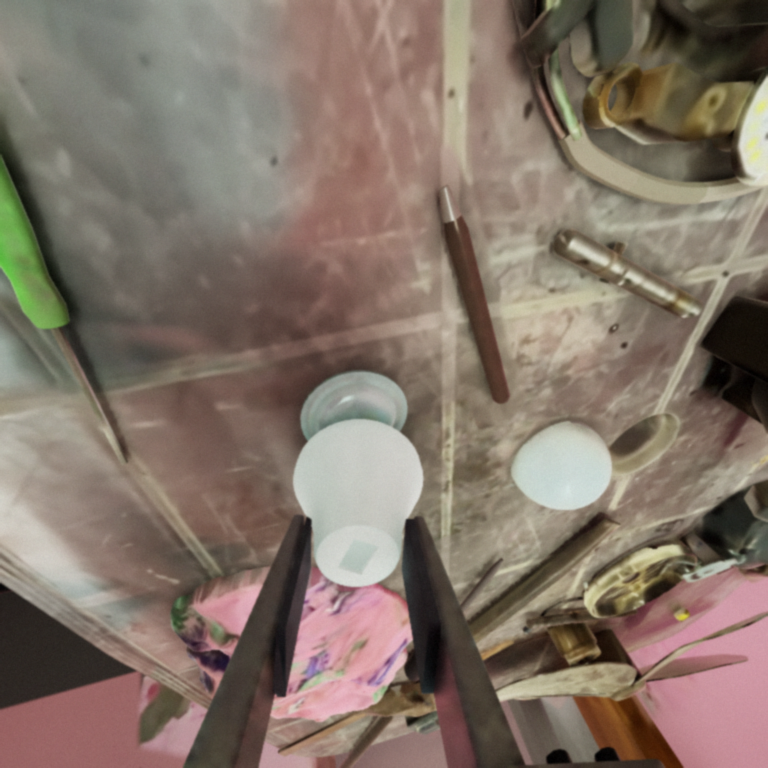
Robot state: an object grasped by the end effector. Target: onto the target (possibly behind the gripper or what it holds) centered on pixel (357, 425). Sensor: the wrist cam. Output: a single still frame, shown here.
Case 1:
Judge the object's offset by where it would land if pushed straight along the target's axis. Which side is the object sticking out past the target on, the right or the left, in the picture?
left
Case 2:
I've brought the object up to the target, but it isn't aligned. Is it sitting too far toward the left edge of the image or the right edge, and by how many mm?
The left edge, 4.4 mm
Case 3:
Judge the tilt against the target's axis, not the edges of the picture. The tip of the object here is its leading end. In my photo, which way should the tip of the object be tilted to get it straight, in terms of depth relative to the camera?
Toward the camera
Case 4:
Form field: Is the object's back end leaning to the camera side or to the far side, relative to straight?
The back end leans 13° to the camera side.
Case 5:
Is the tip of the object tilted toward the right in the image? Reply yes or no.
yes
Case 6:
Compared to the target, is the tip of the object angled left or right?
Right.
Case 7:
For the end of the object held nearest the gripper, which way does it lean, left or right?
left
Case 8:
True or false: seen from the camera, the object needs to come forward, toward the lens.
True
